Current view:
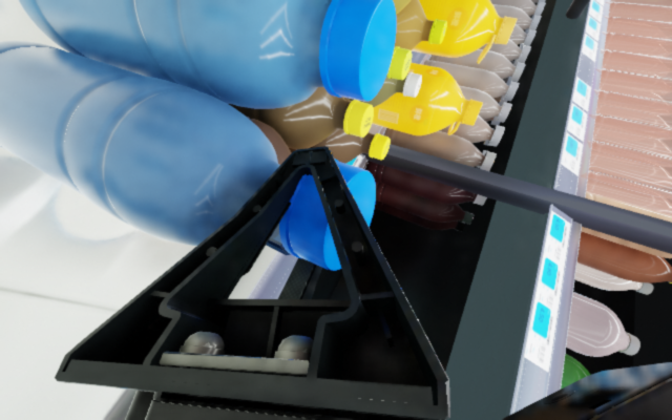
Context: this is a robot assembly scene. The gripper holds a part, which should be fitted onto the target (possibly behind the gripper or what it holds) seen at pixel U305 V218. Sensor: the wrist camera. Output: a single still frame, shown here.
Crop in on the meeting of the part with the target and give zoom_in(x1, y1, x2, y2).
zoom_in(210, 140, 400, 330)
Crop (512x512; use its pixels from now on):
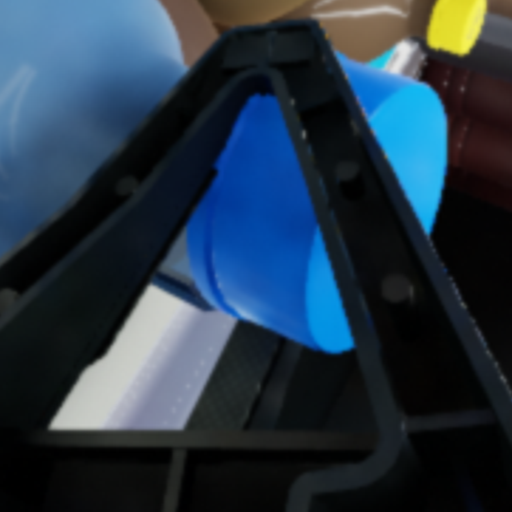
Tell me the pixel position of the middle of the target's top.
x=256, y=212
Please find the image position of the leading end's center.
x=282, y=182
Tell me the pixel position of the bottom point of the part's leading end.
x=230, y=313
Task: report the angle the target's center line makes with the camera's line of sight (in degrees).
66
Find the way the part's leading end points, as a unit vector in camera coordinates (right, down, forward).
[-0.84, -0.30, 0.44]
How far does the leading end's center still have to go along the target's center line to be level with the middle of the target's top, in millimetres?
5.6 mm
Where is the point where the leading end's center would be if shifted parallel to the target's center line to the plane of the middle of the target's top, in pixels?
x=253, y=170
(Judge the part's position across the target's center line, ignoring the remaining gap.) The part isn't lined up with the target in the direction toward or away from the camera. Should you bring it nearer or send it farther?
Farther
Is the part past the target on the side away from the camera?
No
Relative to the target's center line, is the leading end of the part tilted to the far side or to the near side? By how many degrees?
7° to the far side
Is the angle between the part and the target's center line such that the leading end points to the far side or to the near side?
Far side
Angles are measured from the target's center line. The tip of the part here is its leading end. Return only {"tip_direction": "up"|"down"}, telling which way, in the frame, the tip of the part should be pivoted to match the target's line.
{"tip_direction": "up"}
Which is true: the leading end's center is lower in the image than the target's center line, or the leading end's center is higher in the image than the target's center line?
Higher
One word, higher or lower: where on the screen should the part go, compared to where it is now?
lower
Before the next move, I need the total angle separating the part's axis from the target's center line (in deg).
7
